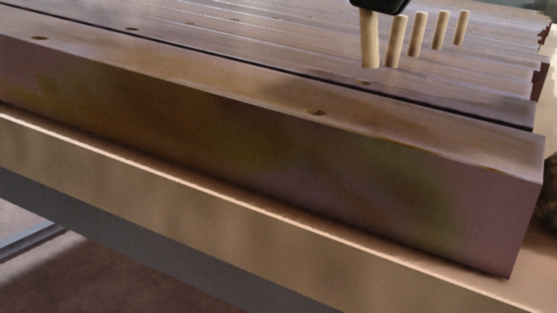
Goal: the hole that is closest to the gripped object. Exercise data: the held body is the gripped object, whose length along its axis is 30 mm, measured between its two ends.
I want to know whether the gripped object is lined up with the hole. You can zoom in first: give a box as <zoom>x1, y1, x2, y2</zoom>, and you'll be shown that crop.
<zoom>300, 0, 410, 110</zoom>
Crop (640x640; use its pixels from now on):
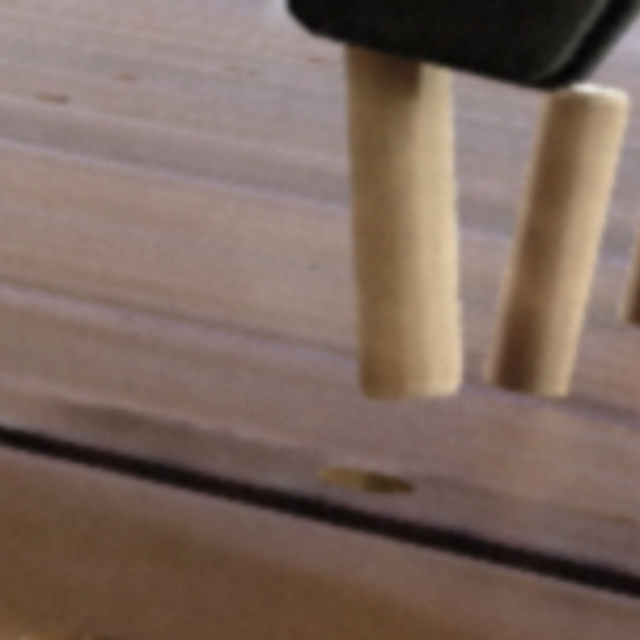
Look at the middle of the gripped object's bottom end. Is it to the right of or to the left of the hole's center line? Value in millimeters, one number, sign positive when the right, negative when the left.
1.5
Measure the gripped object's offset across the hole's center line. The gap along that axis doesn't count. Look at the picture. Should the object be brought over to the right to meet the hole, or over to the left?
left
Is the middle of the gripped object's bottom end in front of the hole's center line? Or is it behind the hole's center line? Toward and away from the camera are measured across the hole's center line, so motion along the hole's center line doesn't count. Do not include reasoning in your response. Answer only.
behind
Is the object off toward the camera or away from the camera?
away from the camera
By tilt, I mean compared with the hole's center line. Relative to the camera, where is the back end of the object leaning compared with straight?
Away from the camera
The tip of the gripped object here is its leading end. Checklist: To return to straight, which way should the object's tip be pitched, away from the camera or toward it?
The tip should be pitched 9° away from the camera.
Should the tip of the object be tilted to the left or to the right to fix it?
The tip should be tilted to the left.
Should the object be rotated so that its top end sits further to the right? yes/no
yes
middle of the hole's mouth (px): x=365, y=480
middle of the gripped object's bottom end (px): x=410, y=396
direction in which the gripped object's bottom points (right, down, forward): [0.07, 0.98, 0.18]
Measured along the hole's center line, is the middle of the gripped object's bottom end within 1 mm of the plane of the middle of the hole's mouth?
no
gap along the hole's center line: 4.1 mm
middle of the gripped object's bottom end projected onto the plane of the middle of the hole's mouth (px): x=396, y=469
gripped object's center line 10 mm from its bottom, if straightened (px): x=447, y=215
